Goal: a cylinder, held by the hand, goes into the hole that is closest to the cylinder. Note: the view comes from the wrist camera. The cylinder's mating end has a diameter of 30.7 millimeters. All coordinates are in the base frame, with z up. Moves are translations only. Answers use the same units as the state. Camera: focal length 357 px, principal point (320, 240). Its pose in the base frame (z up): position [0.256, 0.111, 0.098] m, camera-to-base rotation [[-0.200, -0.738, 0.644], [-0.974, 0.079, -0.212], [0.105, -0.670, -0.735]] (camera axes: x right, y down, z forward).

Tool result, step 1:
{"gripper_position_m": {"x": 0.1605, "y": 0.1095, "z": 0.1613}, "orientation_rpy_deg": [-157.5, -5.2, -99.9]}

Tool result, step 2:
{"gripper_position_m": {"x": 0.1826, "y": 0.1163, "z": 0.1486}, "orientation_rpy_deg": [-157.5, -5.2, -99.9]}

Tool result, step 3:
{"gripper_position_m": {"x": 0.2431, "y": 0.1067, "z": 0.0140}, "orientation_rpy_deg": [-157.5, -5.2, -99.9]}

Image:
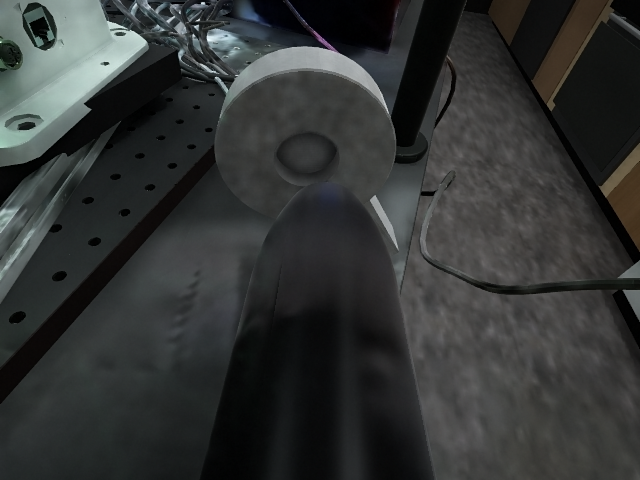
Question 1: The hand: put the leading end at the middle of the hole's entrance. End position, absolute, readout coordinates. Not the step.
{"x": 0.2942, "y": 0.1028, "z": -0.0014}
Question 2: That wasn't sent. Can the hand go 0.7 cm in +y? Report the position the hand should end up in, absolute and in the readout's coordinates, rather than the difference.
{"x": 0.2431, "y": 0.1137, "z": 0.0140}
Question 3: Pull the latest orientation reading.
[-157.5, -5.2, -99.9]
